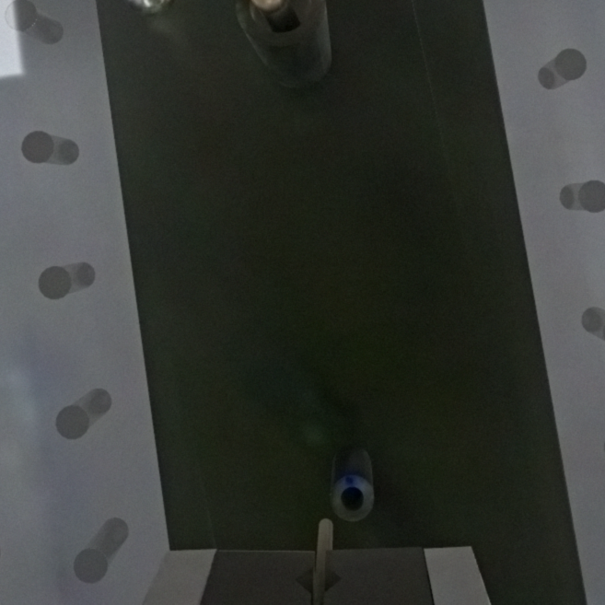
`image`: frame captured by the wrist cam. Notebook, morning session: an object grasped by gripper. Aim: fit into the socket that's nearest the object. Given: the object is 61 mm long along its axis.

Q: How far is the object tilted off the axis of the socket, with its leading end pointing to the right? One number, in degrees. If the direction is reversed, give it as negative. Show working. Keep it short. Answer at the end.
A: Leading end at (325, 525)
20 mm back along its center line: (323, 582)
If it were straight, that would be at (321, 591)
The difference has a component of 1.5 px to the right
At about 8.47 px/mm, that's 1.5 / 8.47 = 0.2 mm
Its tail end leans asin(0.2 / 20) = 1° that way, so its leading end points to the left
Answer: -1
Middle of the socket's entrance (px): (352, 499)
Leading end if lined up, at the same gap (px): (352, 525)
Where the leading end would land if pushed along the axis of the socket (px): (327, 499)
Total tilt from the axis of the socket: 3°
